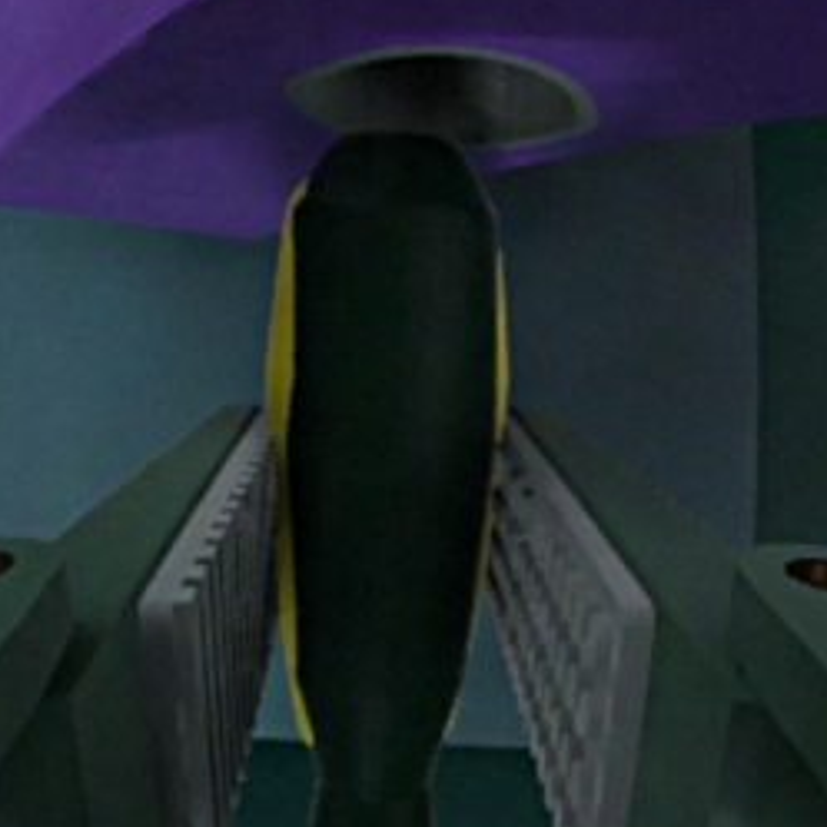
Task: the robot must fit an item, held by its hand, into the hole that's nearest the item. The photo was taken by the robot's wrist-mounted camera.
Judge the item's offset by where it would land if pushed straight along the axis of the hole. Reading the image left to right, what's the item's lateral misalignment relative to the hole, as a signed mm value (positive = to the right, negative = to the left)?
-5 mm
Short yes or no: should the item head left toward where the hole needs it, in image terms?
No
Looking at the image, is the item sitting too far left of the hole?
Yes
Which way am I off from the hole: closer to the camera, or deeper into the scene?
Deeper into the scene.
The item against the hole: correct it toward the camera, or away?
toward the camera
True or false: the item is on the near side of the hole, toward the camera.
False
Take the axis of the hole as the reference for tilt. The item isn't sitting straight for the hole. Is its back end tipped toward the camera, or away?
Away
